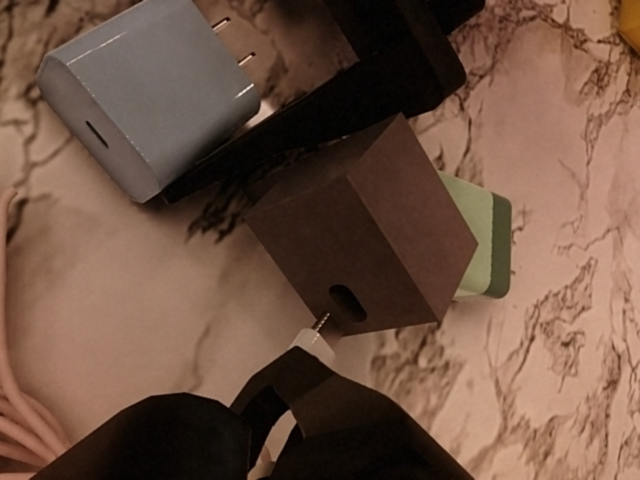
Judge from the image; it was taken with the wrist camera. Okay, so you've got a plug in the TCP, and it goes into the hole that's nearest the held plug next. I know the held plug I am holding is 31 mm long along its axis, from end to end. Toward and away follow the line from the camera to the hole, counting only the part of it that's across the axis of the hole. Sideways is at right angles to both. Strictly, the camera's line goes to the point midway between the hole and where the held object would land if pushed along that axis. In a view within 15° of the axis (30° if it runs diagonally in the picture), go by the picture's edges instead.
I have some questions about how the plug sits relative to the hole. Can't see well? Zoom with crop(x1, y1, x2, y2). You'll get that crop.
crop(280, 250, 390, 360)
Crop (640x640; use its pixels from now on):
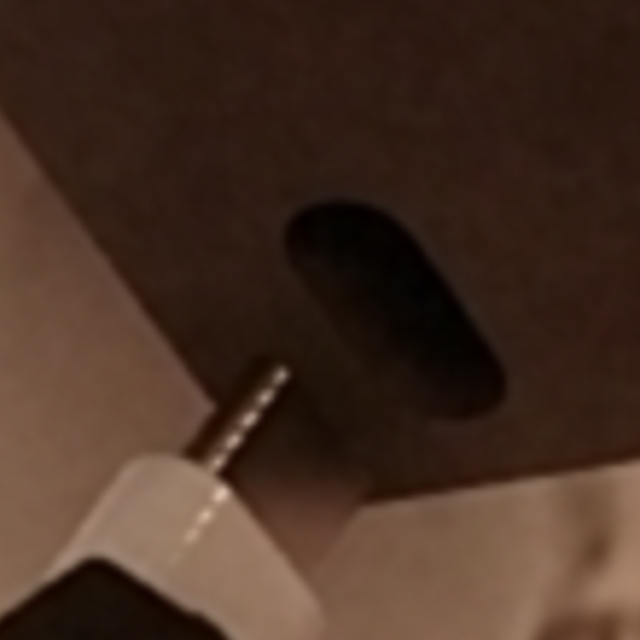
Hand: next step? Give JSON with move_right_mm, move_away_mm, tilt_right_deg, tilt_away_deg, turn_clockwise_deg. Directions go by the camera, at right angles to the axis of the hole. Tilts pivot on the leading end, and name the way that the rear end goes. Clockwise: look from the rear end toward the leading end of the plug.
{"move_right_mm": 0.3, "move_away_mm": -7.6, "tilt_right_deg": 1, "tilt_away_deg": -5, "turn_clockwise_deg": 0}
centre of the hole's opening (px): (394, 312)
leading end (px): (311, 423)
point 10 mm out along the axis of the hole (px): (285, 476)
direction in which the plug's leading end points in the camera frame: [0.50, -0.62, 0.61]
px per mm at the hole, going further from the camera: 15.3
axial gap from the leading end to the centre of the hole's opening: 1 mm
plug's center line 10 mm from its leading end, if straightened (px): (202, 587)
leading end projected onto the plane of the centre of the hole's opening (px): (326, 401)
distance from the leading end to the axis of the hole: 8 mm
